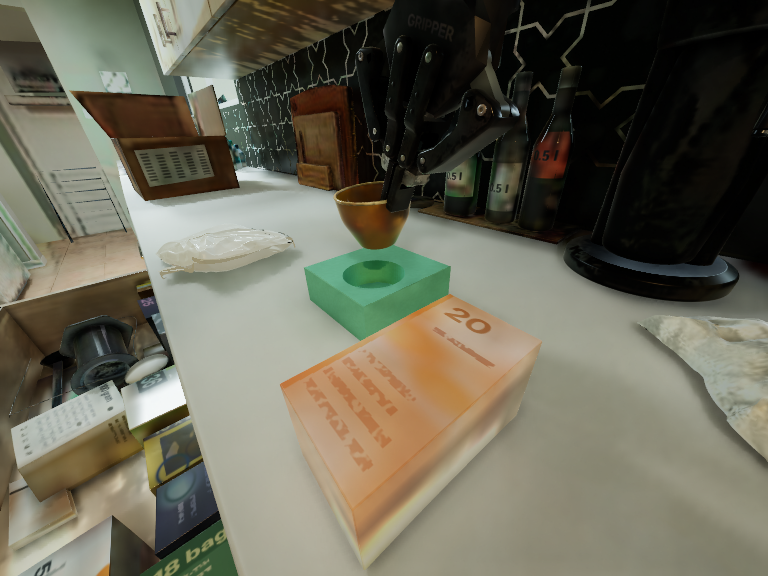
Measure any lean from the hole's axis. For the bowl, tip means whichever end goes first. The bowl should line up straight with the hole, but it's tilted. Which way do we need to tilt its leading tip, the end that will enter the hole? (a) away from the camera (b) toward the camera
b

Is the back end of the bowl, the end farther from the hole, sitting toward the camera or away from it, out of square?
Toward the camera

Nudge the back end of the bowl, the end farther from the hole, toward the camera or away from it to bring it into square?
Away from it

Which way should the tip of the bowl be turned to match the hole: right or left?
Left

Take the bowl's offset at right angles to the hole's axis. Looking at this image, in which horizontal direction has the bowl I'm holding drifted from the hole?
To the right.

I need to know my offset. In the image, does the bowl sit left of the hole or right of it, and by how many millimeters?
Right of it, 6.4 mm
